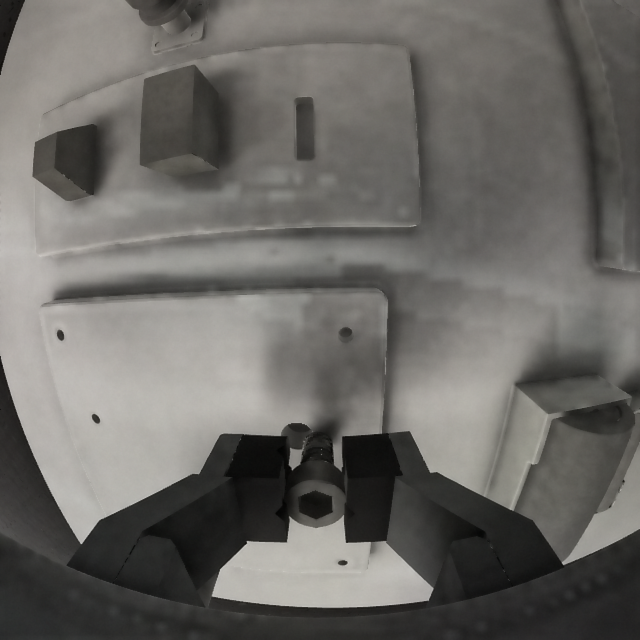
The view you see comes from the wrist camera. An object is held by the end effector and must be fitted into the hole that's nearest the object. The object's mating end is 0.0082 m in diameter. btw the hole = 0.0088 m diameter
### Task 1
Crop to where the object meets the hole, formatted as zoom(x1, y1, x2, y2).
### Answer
zoom(240, 420, 390, 570)
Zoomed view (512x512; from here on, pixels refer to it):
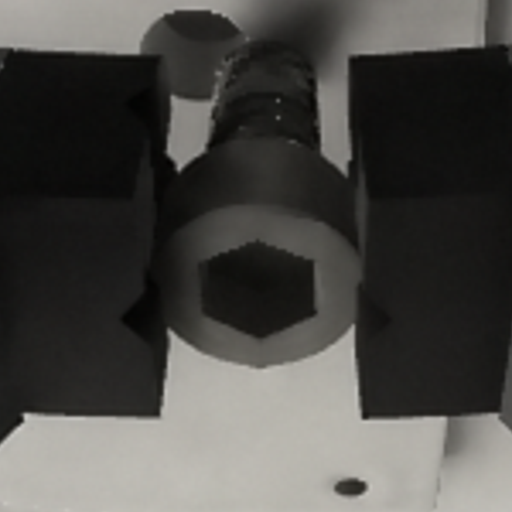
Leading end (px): (266, 81)
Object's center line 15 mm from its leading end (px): (262, 177)
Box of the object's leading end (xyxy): [214, 36, 317, 125]
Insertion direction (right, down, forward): [0.04, -0.23, 0.97]
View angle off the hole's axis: 34°
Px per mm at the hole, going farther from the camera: 10.0
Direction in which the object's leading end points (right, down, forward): [0.01, -0.09, 1.00]
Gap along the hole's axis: 1 mm
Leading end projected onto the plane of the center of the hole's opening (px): (266, 76)
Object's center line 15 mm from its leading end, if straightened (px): (257, 201)
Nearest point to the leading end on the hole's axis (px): (195, 62)
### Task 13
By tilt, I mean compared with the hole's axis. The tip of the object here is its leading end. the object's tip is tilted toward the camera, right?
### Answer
no
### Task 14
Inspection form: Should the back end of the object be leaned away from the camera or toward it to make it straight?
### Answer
The back end should be leaned 8° away from the camera.
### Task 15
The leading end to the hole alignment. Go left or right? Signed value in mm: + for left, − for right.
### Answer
6
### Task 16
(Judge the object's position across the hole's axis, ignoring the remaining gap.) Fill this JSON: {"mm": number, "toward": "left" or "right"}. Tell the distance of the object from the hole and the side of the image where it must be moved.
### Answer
{"mm": 6, "toward": "left"}
